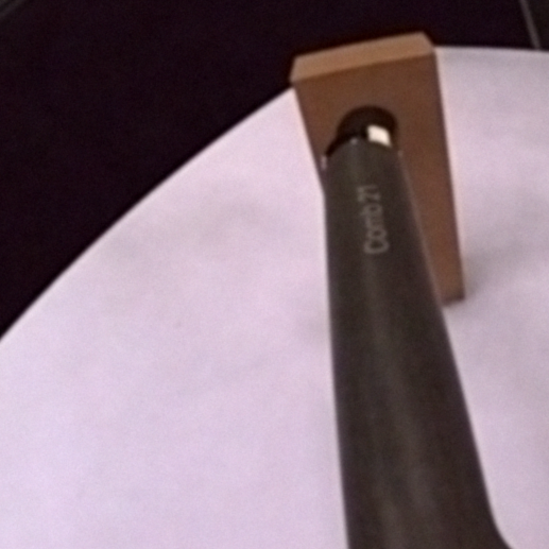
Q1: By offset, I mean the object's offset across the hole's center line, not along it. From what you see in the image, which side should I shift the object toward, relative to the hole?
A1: The right

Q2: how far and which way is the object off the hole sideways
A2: 2 mm left

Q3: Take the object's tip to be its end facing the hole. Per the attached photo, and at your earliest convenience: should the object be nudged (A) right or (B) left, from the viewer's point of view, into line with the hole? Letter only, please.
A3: A

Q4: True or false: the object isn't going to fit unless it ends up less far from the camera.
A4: False

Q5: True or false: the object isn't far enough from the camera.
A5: True

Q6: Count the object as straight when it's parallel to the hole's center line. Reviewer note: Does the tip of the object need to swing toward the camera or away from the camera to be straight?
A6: The tip needs to swing 5° away from the camera.
